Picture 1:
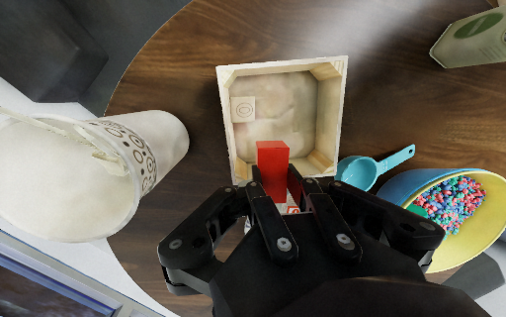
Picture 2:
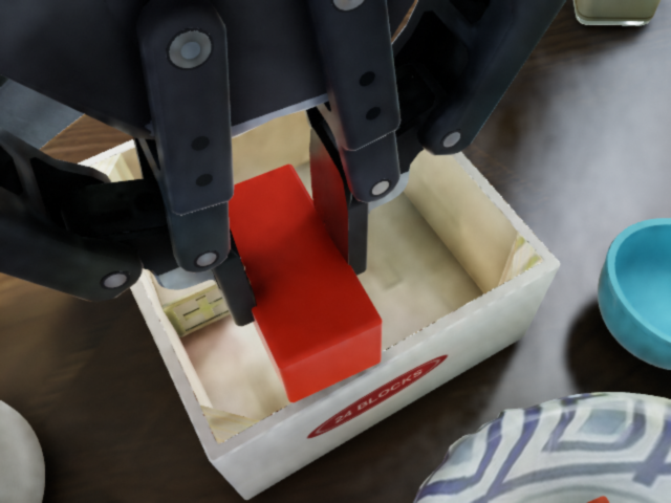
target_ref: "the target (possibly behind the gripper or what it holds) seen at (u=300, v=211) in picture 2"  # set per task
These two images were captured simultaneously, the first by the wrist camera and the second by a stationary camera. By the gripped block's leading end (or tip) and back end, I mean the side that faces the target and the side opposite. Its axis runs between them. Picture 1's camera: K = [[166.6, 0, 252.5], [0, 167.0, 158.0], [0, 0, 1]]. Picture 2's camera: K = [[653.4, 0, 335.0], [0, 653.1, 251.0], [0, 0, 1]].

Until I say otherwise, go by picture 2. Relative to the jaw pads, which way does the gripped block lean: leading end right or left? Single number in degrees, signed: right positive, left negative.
0
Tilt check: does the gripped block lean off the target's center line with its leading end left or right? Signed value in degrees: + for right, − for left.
-1
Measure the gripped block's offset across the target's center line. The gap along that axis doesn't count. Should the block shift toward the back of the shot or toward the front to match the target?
Toward the back
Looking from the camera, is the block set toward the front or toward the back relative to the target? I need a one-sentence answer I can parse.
It is set toward the front.
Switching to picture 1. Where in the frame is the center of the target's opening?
(283, 128)
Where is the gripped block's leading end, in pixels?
(268, 166)
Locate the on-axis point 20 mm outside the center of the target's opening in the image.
(288, 131)
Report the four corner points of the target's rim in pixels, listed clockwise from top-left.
(220, 70), (343, 60), (333, 172), (235, 182)
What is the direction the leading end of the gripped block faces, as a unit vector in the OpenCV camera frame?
[-0.07, -0.34, 0.94]
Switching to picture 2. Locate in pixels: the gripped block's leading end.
(295, 302)
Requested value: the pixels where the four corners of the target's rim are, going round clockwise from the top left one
(86, 167), (358, 47), (543, 261), (217, 445)
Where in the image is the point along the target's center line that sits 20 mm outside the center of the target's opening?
(294, 178)
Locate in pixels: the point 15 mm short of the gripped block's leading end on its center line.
(291, 278)
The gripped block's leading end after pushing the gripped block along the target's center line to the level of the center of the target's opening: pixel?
(299, 321)
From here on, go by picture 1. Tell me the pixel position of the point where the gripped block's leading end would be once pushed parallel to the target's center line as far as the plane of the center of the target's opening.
(267, 161)
